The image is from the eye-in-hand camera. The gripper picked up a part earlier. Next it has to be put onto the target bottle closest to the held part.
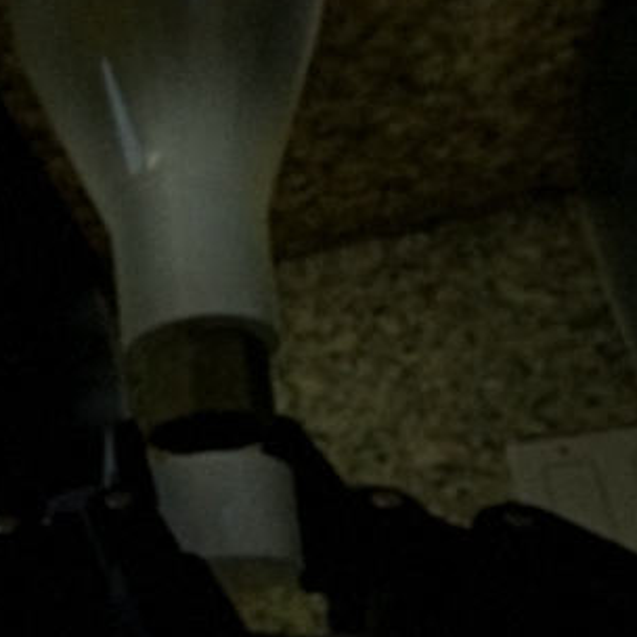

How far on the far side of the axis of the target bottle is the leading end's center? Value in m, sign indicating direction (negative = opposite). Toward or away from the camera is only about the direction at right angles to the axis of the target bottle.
+0.0113

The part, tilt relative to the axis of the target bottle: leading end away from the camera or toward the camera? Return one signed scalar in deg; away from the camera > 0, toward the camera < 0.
+4

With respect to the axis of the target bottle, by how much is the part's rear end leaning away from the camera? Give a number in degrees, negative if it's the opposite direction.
-4

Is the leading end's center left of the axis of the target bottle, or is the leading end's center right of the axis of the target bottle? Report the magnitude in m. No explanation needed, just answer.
0.0005 m left

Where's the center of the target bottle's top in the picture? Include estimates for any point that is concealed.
(210, 434)

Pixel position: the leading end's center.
(212, 483)

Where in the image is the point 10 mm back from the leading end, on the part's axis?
(217, 531)

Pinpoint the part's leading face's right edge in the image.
(292, 476)

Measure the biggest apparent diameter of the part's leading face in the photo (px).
156

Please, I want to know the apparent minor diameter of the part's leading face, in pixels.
57

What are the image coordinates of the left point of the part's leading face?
(136, 490)

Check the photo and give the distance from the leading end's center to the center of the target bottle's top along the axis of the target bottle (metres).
0.0063

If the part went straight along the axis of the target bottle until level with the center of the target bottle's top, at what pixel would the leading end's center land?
(209, 454)

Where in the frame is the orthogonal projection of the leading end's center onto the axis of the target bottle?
(213, 465)

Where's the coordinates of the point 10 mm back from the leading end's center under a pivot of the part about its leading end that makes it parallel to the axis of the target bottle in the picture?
(218, 532)
